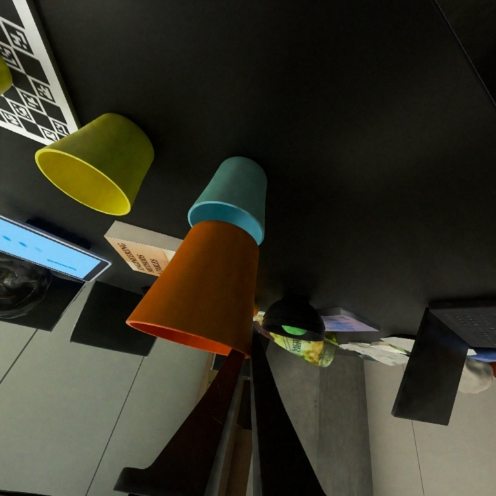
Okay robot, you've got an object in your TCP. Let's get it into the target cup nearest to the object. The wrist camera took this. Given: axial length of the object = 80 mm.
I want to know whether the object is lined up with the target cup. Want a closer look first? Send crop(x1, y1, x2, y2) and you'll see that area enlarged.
crop(120, 120, 380, 380)
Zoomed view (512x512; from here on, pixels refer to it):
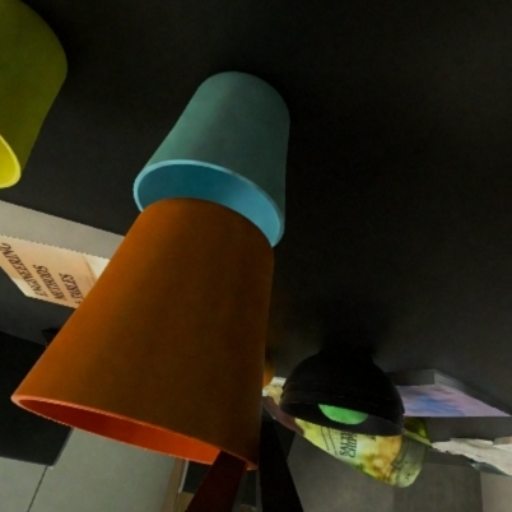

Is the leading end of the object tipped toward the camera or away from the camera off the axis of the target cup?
away

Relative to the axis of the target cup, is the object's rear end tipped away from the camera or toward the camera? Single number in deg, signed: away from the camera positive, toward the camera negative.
-3.2

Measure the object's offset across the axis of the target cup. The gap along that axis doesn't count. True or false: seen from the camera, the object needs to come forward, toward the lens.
False

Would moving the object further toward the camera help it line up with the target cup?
No

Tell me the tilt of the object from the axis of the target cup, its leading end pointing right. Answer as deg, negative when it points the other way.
1.5

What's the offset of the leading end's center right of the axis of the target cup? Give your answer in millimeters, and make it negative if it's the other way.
3.3

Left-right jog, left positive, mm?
3.3 mm

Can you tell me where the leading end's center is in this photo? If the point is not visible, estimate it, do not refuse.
(208, 239)

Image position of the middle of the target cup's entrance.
(208, 216)

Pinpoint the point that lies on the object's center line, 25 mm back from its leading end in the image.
(190, 289)

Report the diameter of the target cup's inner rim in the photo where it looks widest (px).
147

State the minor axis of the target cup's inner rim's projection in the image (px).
80

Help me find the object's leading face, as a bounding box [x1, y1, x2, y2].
[145, 194, 271, 274]

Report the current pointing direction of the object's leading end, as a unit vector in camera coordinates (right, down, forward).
[0.22, -0.81, 0.54]

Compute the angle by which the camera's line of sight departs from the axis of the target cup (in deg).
57.1

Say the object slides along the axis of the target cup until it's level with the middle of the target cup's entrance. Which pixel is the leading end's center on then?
(222, 193)

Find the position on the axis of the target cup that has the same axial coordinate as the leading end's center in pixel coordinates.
(194, 258)
